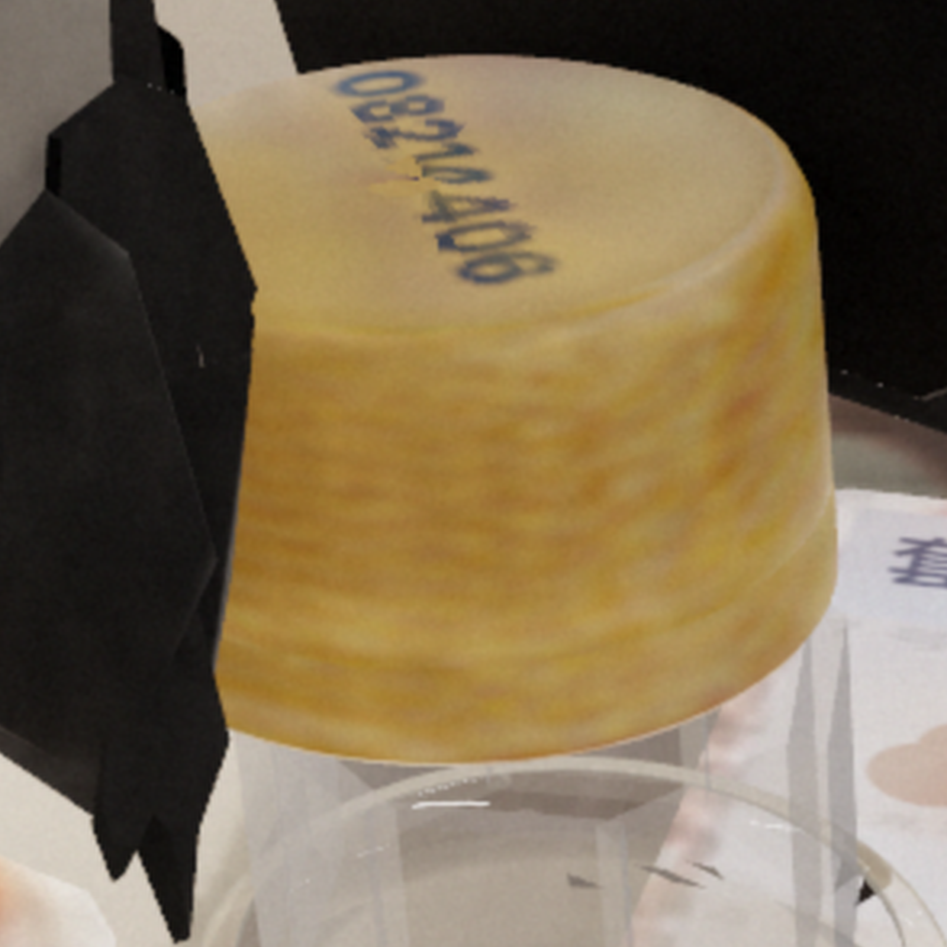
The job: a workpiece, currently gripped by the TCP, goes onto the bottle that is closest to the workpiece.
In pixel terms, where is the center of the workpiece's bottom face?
(455, 572)
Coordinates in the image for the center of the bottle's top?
(539, 660)
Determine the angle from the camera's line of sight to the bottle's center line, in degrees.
56
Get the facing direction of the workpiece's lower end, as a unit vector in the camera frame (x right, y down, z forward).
[0.15, 0.93, 0.35]
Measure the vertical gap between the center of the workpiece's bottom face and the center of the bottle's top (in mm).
1.5
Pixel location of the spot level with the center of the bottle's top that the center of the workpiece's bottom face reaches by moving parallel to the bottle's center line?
(457, 603)
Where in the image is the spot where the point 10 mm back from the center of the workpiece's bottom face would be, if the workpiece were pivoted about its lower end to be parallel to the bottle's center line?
(437, 353)
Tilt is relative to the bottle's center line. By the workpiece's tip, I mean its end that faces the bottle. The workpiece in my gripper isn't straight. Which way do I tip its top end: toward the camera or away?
Toward the camera.
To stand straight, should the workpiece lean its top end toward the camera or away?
toward
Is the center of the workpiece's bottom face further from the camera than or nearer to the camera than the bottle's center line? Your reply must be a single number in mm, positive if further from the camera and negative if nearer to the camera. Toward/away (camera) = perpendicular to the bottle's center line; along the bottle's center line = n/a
+4.2
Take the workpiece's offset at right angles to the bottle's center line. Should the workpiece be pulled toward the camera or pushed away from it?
pulled
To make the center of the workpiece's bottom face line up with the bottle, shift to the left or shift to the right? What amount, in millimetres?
3.0 mm right
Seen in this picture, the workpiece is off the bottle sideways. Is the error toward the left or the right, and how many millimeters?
Toward the left, 3.0 mm
